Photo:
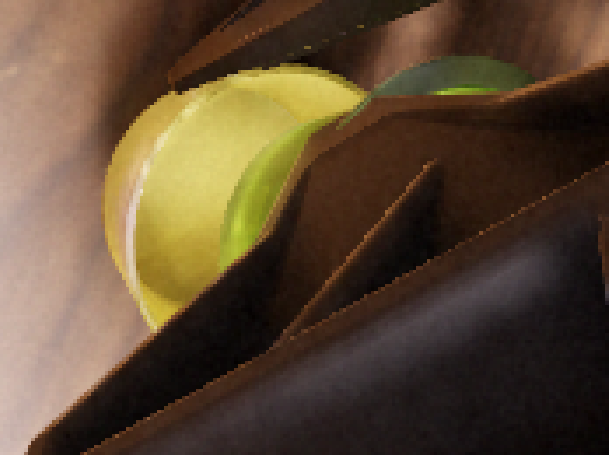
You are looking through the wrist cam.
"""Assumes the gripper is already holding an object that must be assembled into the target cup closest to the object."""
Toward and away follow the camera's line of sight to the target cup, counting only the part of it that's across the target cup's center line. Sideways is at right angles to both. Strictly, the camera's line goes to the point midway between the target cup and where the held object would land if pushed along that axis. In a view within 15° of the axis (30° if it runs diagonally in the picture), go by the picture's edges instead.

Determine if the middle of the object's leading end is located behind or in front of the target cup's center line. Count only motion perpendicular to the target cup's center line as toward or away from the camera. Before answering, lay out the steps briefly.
Leading end at (327, 242), target cup at (280, 221)
Gap along the axis ≈ 12.7 mm
Pushed straight in, it lands at (292, 227)
Its miss has a component of 13.2 px away from the viewer
Scale that way ≈ 5.36 px/mm
Offset = 13.2 / 5.36 = 2.5 mm
So: behind
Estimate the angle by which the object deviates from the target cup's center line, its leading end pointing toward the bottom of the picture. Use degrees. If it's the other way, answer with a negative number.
8
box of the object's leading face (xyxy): [216, 117, 424, 371]
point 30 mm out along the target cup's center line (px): (367, 259)
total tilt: 9 deg
